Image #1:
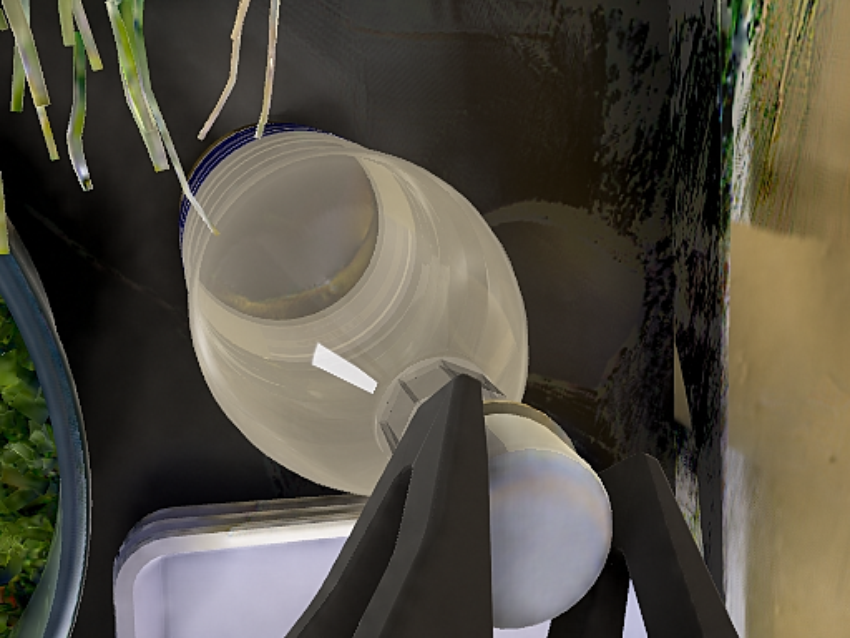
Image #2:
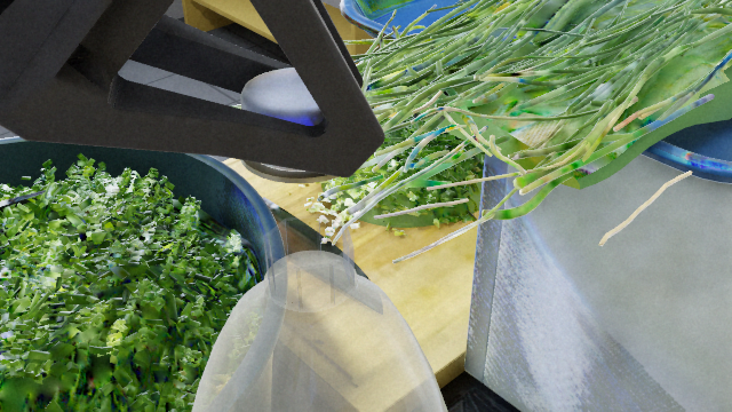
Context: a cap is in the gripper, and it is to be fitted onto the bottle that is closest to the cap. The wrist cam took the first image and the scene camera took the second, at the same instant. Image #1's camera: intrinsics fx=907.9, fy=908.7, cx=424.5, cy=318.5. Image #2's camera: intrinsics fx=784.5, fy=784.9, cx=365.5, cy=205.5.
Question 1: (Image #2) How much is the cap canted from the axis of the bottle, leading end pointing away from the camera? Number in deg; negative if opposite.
-3.6
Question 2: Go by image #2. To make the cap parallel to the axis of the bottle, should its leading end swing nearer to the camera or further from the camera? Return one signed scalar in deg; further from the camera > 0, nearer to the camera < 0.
+3.6
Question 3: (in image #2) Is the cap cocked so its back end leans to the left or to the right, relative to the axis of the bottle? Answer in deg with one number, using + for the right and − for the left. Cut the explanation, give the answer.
+0.9
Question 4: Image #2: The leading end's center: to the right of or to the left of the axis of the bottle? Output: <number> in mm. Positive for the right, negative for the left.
0.0
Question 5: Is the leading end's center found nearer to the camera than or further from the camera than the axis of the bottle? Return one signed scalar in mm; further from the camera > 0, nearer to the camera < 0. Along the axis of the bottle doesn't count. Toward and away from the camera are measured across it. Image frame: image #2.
+4.1
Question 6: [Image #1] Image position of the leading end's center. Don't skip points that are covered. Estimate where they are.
(487, 494)
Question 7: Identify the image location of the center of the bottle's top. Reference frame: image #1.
(459, 443)
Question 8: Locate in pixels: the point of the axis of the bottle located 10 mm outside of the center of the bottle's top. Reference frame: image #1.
(476, 464)
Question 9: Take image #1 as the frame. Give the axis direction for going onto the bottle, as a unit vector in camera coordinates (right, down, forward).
[-0.27, -0.25, 0.93]
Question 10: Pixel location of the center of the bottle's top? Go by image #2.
(308, 241)
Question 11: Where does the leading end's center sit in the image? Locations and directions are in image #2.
(302, 152)
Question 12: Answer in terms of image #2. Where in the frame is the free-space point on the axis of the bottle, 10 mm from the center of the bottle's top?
(306, 212)
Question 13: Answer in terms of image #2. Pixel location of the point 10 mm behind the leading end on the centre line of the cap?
(301, 117)
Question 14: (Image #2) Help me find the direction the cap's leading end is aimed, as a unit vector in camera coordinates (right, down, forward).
[-0.01, 0.85, 0.53]
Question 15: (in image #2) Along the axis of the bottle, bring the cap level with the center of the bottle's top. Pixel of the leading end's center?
(307, 232)
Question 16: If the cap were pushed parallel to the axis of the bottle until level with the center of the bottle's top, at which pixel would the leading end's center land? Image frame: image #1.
(442, 435)
